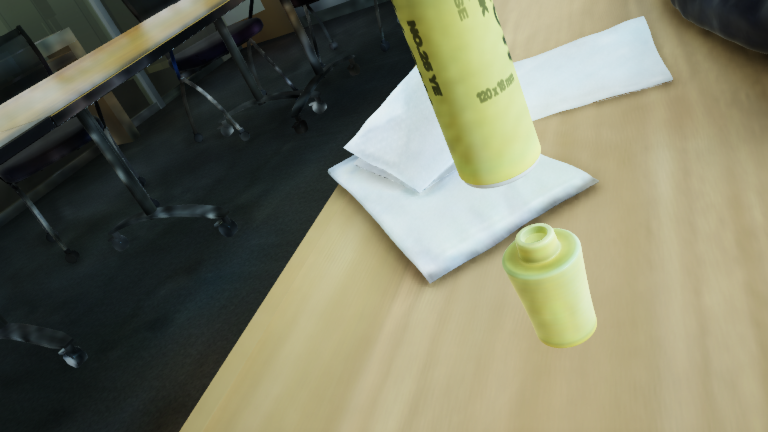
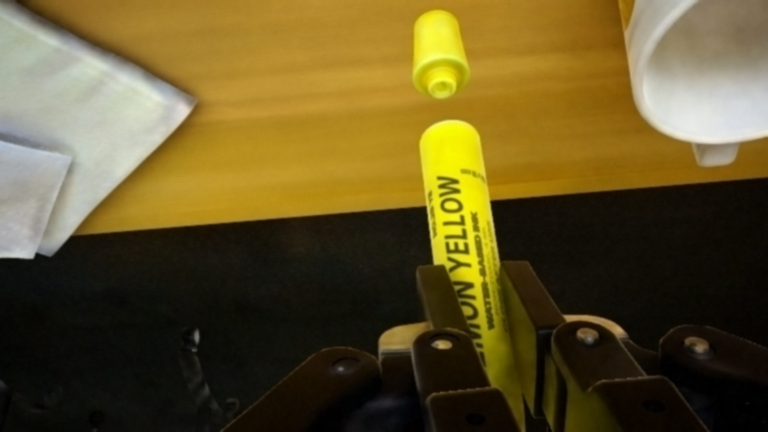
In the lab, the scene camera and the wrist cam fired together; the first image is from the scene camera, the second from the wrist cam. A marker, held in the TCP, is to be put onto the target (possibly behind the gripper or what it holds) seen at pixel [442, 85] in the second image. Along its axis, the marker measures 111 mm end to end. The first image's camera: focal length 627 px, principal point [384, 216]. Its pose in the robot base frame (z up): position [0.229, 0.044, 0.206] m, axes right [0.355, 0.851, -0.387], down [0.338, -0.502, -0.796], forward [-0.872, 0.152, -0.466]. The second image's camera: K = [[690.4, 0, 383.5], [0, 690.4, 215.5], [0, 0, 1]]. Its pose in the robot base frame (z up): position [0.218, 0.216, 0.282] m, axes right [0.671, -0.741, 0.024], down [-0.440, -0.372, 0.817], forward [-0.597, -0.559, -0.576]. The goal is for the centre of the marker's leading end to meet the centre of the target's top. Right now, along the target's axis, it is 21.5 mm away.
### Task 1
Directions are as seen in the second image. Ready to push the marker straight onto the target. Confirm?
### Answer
Not yet. Shift the marker 1.6 mm closer to the camera. Then slide it straight on.
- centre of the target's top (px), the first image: [535, 240]
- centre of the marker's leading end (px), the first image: [501, 165]
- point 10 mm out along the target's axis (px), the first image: [523, 205]
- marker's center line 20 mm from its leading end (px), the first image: [471, 84]
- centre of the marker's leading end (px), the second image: [448, 139]
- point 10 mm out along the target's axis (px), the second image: [444, 108]
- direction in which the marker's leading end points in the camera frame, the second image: [-0.05, -0.81, 0.58]
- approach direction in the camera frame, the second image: [-0.02, -0.82, 0.58]
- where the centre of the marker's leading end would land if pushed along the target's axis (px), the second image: [443, 89]
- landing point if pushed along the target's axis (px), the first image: [528, 242]
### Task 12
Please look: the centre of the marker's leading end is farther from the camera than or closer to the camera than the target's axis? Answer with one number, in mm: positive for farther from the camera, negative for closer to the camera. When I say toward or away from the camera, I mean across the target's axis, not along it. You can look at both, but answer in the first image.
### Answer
0.0
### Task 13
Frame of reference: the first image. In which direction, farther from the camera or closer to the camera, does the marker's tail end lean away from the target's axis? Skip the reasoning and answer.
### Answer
closer
